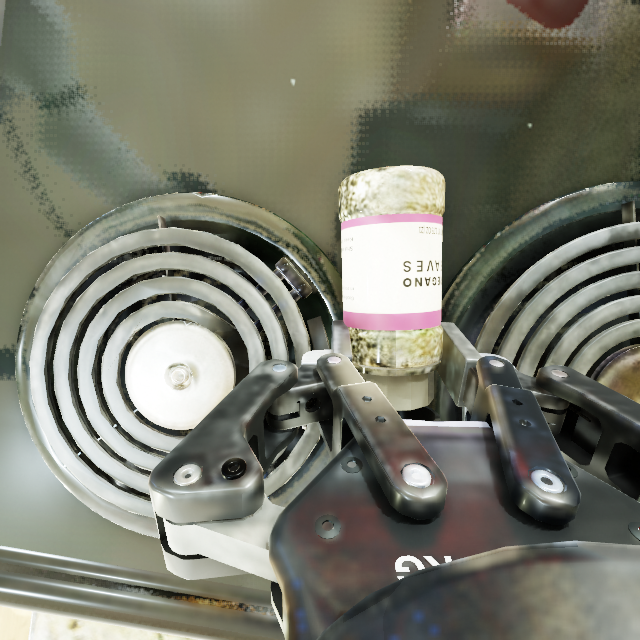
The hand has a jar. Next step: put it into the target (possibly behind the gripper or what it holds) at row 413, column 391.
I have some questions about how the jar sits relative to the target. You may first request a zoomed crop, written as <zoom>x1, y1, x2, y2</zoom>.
<zoom>180, 60, 550, 430</zoom>
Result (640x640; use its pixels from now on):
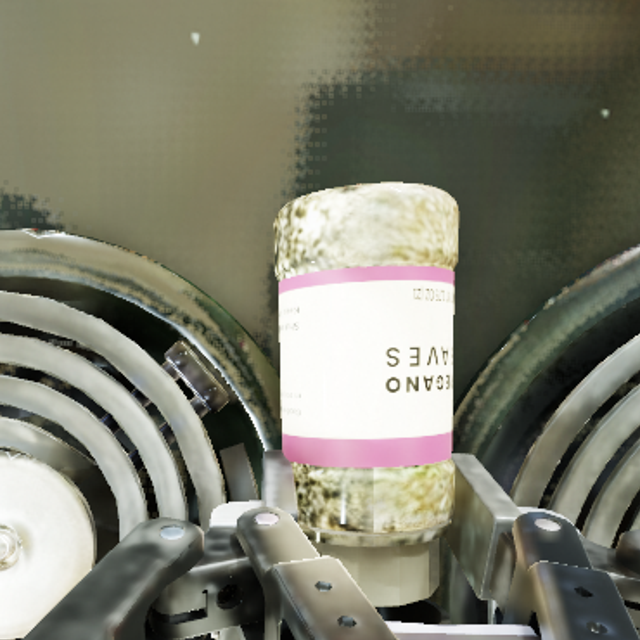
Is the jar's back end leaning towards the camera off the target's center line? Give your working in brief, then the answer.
If it were straight, the jar would be seen about 74° from end-on
It's seen about 71° from end-on
Its back end leans 74 - 71 = 3° towards the camera, so its leading end points away from the camera
=> yes
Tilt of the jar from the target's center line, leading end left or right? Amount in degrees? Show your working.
Leading end at (365,580)
50 mm back along its center line: (364,397)
If it were straight, that would be at (361,397)
The difference has a component of 3.2 px right
At about 3.84 px/mm, that's 3.2 / 3.84 = 0.8 mm
Its back end leans asin(0.8 / 50) = 1° that way, so its leading end points left
=> 1° left
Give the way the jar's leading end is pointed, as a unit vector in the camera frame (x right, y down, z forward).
[0.03, 0.99, 0.13]
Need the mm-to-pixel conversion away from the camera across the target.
1.2
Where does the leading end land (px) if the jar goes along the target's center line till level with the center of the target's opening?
(366,612)
